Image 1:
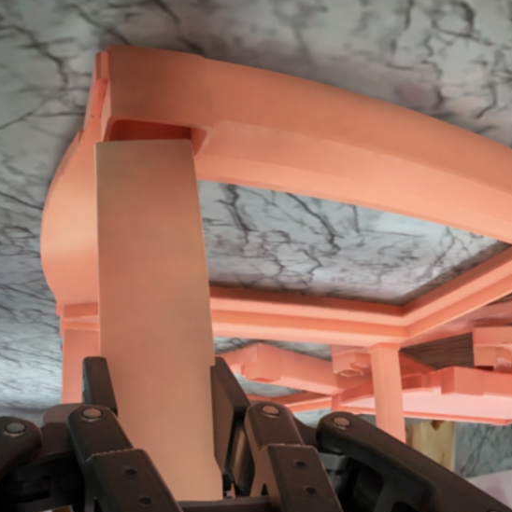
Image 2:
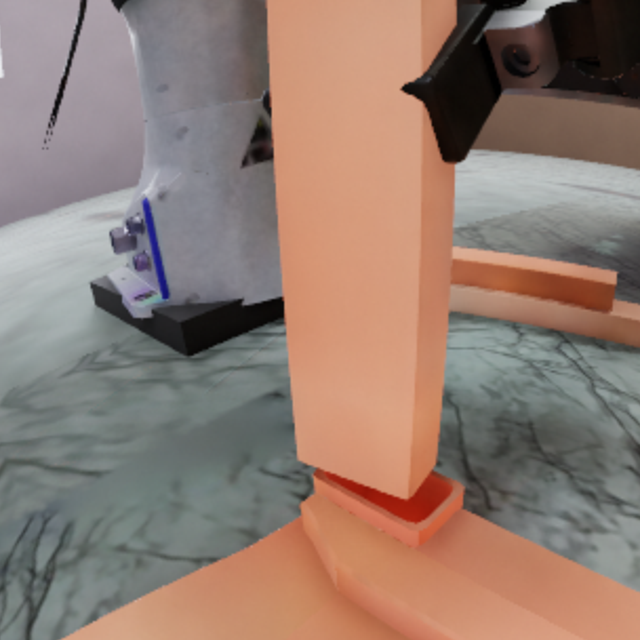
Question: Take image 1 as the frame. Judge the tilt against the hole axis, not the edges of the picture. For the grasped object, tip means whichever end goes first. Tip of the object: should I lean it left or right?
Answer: Right.
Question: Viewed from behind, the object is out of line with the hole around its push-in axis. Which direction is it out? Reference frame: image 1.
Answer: Counterclockwise
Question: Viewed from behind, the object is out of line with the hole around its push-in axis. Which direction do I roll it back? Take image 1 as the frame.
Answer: Clockwise
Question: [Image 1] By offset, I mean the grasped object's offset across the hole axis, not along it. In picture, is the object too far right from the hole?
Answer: No
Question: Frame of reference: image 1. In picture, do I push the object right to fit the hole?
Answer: Yes
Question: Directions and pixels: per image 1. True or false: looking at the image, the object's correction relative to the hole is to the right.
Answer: True
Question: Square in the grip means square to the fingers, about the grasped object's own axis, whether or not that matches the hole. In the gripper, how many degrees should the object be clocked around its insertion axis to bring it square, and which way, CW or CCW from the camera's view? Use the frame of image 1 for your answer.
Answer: 7.9° CW
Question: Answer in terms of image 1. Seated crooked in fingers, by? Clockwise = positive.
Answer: -7.9°
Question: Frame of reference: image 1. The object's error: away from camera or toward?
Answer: Away from the camera.
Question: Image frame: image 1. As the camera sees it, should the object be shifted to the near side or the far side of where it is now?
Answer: the near side
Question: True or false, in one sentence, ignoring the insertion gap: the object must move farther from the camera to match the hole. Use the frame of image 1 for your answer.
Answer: False, it must not move farther from the camera.
